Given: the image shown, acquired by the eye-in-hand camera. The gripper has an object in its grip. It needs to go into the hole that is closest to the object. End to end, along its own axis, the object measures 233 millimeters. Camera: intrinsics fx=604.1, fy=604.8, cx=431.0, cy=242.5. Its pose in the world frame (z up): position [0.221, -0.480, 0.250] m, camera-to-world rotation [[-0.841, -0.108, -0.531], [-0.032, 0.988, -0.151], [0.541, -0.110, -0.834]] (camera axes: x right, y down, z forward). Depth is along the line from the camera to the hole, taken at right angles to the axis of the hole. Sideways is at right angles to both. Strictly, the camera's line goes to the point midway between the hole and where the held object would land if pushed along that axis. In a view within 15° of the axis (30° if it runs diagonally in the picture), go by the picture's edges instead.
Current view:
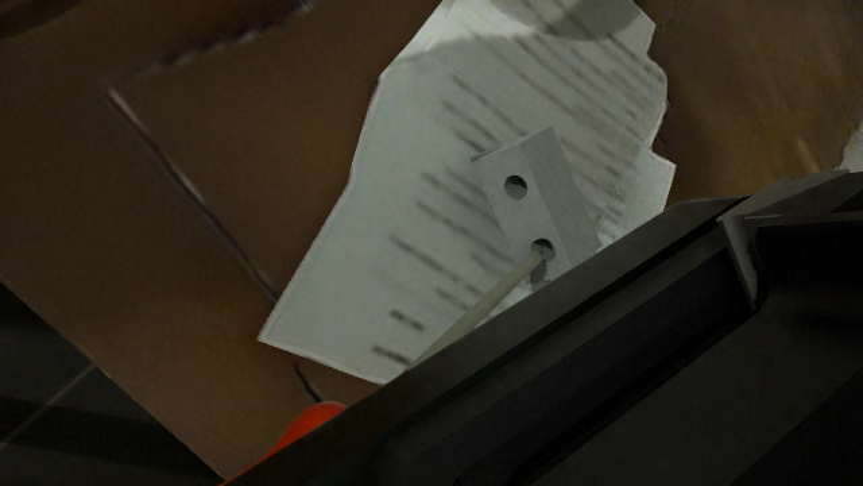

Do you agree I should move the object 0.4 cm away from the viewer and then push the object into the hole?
Yes. It's already straight, so go ahead.
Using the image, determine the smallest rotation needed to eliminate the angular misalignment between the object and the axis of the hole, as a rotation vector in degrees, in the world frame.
[-1, 1, 0]
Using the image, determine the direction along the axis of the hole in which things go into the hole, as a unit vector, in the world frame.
[-0.82, -0.50, -0.27]
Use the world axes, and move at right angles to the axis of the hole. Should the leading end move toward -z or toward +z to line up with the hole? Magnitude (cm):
-z, 0.4 cm
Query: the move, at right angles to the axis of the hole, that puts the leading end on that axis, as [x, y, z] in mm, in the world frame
[-0.1, 2.1, -3.8]
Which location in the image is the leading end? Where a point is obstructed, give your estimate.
[541, 251]
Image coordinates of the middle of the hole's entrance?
[543, 250]
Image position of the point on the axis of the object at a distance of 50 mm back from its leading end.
[484, 306]
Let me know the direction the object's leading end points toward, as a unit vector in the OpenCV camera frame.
[0.54, -0.38, 0.75]
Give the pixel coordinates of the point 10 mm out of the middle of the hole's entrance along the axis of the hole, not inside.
[532, 259]
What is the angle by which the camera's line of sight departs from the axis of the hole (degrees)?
34.8°
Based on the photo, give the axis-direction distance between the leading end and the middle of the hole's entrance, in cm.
0.7 cm
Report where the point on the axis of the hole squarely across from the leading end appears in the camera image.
[535, 257]
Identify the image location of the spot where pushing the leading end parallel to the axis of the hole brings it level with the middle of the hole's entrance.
[549, 244]
